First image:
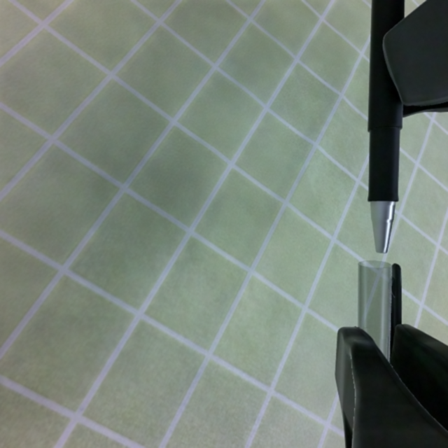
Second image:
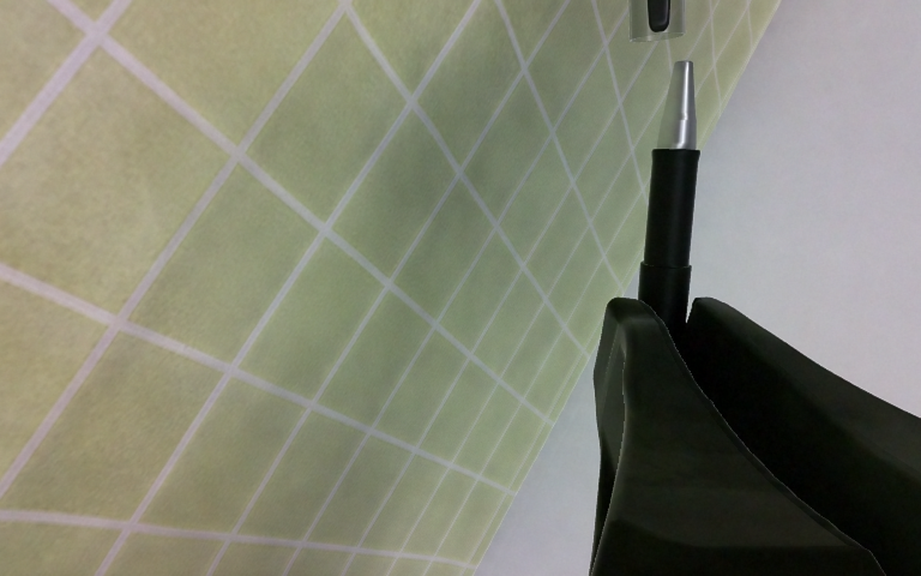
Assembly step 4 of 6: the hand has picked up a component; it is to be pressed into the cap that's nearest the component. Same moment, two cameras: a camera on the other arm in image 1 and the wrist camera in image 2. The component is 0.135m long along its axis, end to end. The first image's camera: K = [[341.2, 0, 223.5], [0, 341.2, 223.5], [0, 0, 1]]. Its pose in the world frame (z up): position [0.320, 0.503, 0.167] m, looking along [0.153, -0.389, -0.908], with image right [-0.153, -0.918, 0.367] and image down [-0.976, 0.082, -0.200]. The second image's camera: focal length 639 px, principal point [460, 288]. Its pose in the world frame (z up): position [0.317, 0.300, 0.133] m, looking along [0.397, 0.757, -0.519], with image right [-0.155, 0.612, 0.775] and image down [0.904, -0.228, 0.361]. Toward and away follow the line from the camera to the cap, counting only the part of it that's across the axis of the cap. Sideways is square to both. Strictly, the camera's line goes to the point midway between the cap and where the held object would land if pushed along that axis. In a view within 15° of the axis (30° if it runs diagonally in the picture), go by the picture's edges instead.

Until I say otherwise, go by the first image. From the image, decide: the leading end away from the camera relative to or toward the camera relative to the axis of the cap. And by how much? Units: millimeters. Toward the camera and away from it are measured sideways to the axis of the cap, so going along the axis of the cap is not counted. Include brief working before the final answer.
The first image: leading end at [381, 252], cap at [374, 264]
The second image: leading end at [683, 61], cap at [657, 37]
Let g be the gap along the axis, d the offset away from the first image's camera, and s the offset to the right in the first image
s ≈ 1.9 mm
In the first image it looks 3.5 mm out along the axis: 0.97 g + 0.24 d = 3.5
In the second image it looks 4.5 mm across the axis (right is positive): -0.9 d + 0.45 s = 4.5
Solving: g = 4.6 mm, d = -4.0 mm
Answer: Toward, 4.0 mm

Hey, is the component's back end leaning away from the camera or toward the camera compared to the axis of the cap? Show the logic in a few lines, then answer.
Leading end at [381, 252]
50 mm back along its center line: [386, 85]
If it were straight, that would be at [385, 79]
The difference has a component of 4.7 px away from the camera
At about 0.84 px/mm, that's 4.7 / 0.84 = 5.6 mm
Its back end leans asin(5.6 / 50) = 6° that way, so its leading end points toward the camera
Answer: Away

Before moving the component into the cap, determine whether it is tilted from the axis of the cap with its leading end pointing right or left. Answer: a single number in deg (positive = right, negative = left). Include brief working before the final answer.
Leading end at [381, 252]
50 mm back along its center line: [386, 85]
If it were straight, that would be at [385, 79]
The difference has a component of 1.3 px right
At about 3.85 px/mm, that's 1.3 / 3.85 = 0.3 mm
Its back end leans asin(0.3 / 50) = 0° that way
Answer: 0
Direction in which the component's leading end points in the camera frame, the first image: [-0.01, 1.00, 0.03]
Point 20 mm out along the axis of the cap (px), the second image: [658, 151]
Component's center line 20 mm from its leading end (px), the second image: [673, 175]
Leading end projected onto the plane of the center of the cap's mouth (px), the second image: [683, 34]
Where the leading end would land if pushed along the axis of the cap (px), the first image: [381, 267]

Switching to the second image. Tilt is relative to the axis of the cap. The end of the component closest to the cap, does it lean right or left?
It leans right.

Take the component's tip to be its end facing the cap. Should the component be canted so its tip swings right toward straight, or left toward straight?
Left
